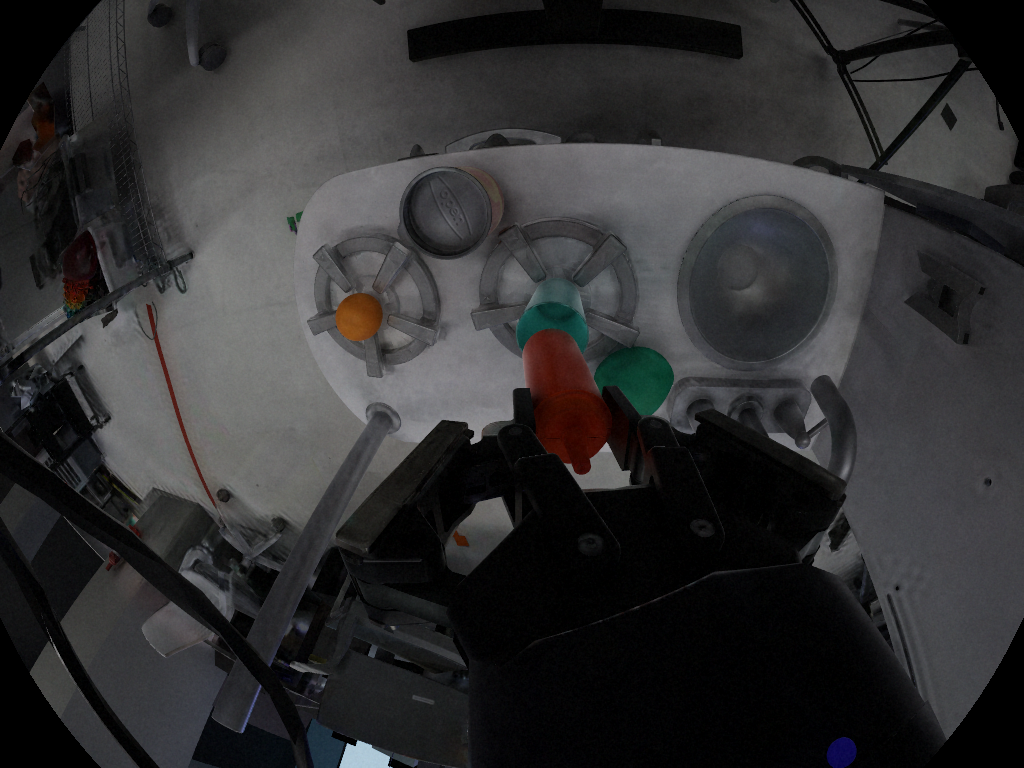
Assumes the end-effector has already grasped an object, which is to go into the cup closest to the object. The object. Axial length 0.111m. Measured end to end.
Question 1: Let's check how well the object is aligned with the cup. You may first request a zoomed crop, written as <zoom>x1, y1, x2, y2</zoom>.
<zoom>400, 210, 710, 520</zoom>
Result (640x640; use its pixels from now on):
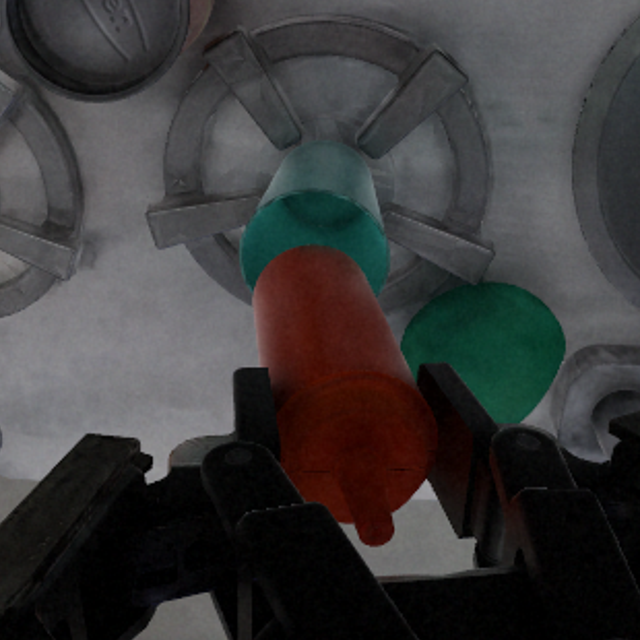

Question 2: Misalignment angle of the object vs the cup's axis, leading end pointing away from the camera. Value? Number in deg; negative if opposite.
+9.5

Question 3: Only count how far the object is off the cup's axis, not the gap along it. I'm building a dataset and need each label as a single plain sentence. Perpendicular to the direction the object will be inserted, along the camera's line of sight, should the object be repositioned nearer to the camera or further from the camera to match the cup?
It should be repositioned nearer to the camera.
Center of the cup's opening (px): [314, 260]
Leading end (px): [311, 299]
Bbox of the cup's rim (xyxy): [242, 192, 386, 322]
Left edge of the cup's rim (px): [242, 250]
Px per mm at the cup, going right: 3.1
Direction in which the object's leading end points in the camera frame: [-0.01, -0.42, 0.91]
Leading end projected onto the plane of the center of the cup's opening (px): [315, 265]
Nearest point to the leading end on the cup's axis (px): [309, 294]
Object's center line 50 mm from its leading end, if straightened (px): [297, 400]
